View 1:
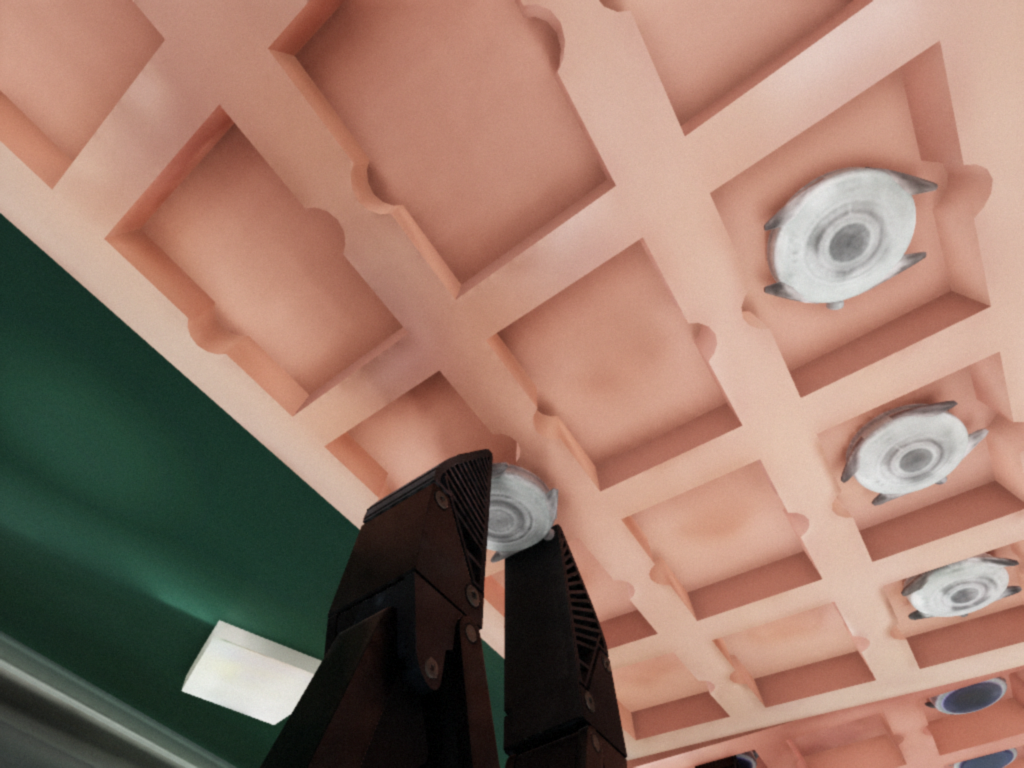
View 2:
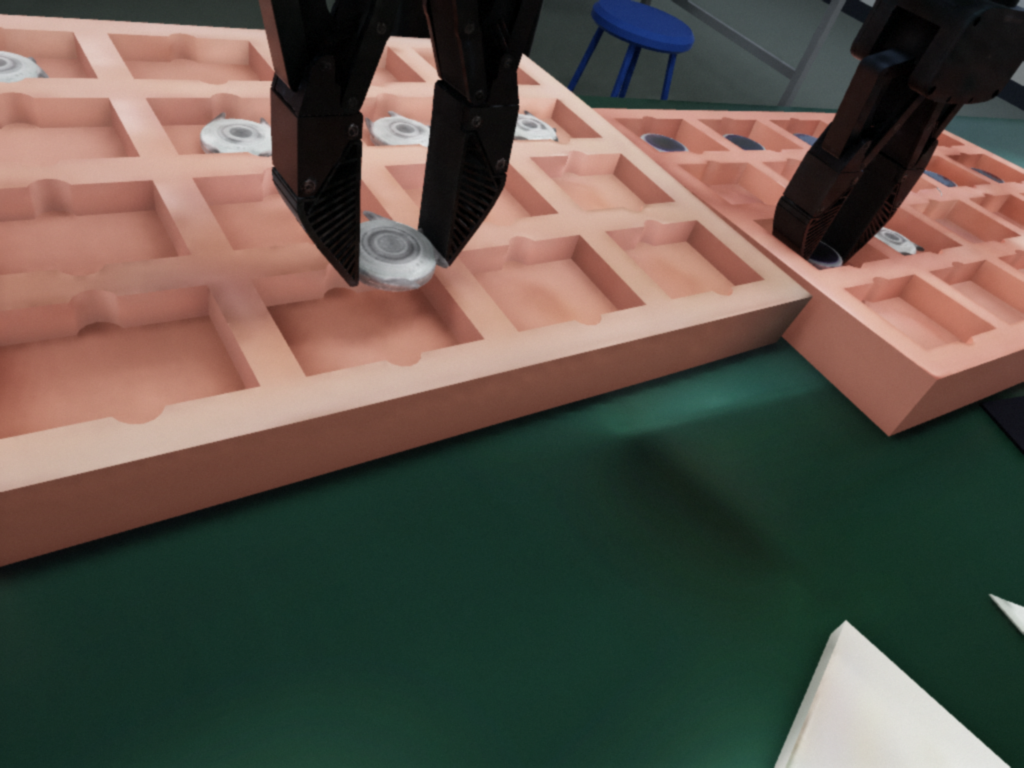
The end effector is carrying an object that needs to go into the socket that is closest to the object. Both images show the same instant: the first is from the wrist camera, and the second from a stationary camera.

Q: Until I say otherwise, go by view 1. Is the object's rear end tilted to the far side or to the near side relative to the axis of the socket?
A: Far side
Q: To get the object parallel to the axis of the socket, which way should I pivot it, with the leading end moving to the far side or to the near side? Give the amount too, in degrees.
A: 2 deg to the far side
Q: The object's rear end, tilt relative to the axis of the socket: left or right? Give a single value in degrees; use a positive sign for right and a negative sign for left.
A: -4
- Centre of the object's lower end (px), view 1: (501, 500)
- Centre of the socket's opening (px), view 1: (444, 478)
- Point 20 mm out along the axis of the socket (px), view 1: (435, 513)
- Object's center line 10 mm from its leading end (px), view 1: (498, 519)
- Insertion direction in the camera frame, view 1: [0.03, -0.49, 0.87]
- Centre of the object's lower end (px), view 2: (388, 262)
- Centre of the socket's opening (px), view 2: (369, 310)
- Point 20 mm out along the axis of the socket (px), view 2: (375, 273)
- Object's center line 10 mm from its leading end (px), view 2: (391, 244)
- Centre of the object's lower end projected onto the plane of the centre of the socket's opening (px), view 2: (385, 279)
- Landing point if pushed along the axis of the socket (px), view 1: (502, 484)
